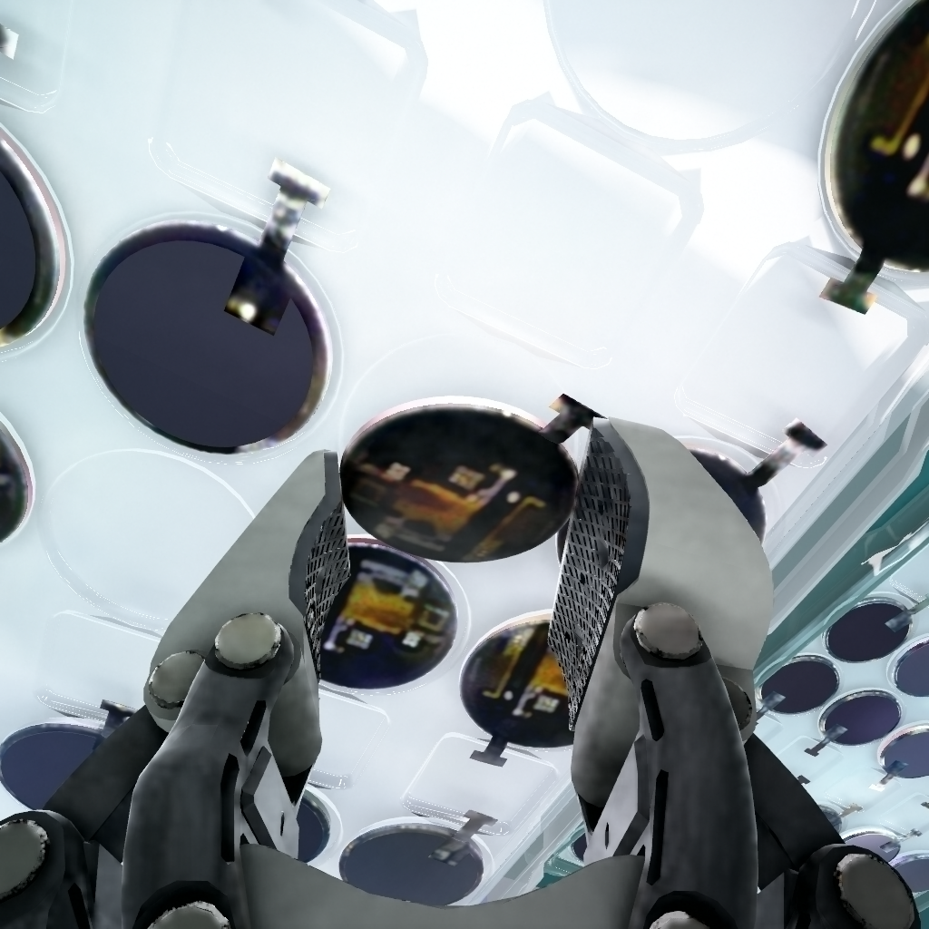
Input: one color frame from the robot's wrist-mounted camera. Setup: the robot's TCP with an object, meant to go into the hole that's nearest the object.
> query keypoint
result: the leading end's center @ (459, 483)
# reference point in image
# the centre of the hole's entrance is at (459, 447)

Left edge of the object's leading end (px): (341, 478)
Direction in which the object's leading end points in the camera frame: [0.04, -0.73, 0.68]
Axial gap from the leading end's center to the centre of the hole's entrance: 9.1 mm
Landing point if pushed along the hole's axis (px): (459, 460)

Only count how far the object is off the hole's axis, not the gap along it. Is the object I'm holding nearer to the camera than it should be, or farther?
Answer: It's farther than it should be.

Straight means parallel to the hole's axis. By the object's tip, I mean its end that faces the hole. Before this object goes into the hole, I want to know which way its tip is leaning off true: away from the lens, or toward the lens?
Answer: Toward the lens

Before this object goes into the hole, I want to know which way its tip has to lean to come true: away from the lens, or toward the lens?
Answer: Away from the lens

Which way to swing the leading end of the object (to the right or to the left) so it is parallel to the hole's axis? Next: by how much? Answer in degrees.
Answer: Left, 1°
